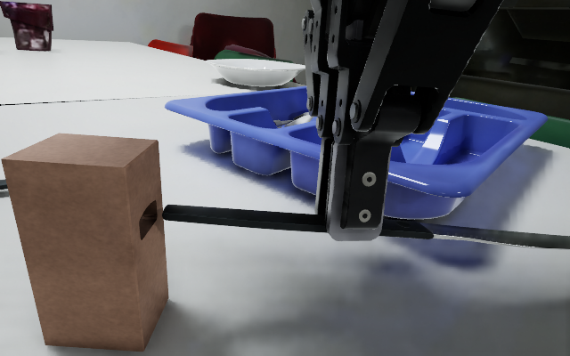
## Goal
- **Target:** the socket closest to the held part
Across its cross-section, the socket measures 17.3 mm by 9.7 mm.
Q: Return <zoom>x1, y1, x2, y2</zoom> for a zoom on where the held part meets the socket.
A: <zoom>140, 140, 290, 290</zoom>
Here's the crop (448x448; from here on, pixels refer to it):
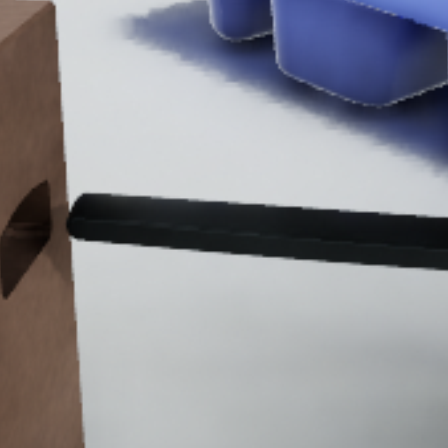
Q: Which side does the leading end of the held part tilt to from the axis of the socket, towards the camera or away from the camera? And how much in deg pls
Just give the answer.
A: towards, 11°
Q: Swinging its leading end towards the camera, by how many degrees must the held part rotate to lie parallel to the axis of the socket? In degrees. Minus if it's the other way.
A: -11
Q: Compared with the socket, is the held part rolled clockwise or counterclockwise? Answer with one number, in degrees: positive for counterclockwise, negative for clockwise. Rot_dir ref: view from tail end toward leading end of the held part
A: -7
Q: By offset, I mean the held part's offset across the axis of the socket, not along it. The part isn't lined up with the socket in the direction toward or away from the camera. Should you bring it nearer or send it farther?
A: Nearer
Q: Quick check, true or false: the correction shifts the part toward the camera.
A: True
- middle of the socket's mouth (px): (26, 233)
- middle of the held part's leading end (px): (69, 213)
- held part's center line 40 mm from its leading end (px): (374, 235)
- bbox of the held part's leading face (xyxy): [63, 191, 74, 238]
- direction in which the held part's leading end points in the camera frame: [-0.98, -0.09, -0.20]
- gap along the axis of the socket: 3.1 mm
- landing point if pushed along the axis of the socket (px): (45, 211)
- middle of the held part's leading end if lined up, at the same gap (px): (51, 235)
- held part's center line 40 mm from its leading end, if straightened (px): (378, 234)
